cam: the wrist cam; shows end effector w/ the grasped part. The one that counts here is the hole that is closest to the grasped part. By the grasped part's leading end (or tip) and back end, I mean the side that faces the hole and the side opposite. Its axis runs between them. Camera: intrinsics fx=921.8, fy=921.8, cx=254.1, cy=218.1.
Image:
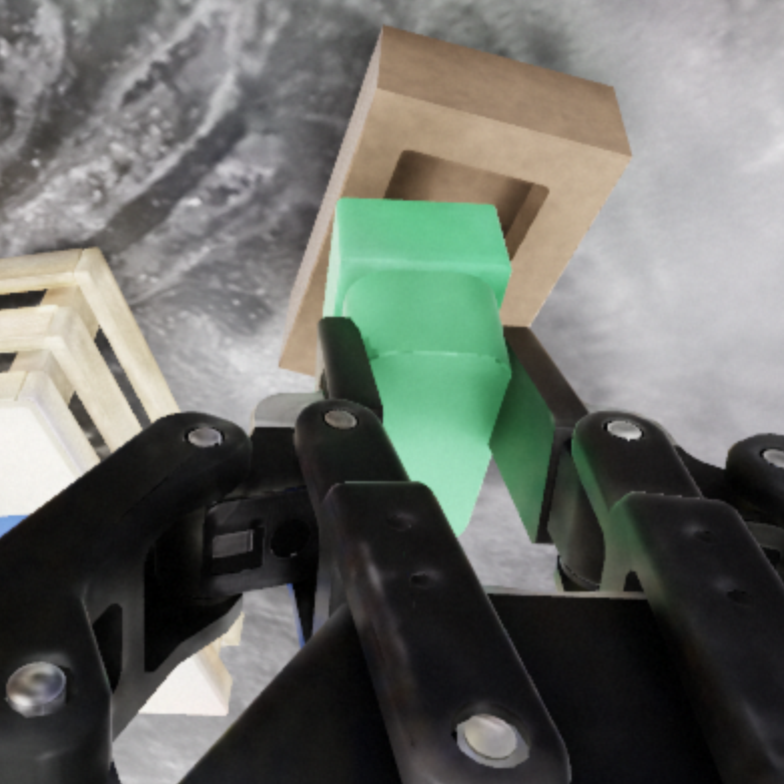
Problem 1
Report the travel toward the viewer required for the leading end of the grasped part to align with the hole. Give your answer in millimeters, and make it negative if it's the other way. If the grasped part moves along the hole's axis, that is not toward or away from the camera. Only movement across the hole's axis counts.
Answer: -2.6
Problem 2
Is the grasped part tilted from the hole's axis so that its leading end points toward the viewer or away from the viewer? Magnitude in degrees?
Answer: toward, 1.4°
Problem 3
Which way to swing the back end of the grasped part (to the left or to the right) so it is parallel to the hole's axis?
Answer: left
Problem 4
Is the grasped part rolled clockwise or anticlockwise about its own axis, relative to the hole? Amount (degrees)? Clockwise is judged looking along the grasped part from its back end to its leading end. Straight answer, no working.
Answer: anticlockwise, 10.0°
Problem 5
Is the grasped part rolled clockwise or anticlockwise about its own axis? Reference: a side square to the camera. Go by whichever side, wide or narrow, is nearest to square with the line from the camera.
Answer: clockwise
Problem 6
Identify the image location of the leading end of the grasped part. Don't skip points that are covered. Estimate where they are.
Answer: (395, 311)
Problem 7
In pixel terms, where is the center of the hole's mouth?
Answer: (427, 274)
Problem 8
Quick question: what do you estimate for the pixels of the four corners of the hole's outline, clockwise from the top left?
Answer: (402, 147), (551, 187), (447, 377), (324, 345)
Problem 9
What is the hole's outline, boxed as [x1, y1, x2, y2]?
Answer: [324, 147, 551, 377]
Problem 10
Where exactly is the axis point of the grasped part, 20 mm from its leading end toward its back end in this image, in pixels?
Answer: (403, 383)
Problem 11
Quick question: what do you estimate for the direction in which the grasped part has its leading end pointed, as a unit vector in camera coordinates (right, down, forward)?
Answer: [0.03, -0.65, 0.76]
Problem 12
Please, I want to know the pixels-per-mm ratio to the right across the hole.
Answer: 4.4
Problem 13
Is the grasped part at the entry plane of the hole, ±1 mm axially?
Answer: no
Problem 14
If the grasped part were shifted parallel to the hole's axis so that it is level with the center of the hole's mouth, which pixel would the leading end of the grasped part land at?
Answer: (397, 264)
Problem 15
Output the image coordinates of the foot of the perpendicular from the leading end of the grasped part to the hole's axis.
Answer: (426, 321)
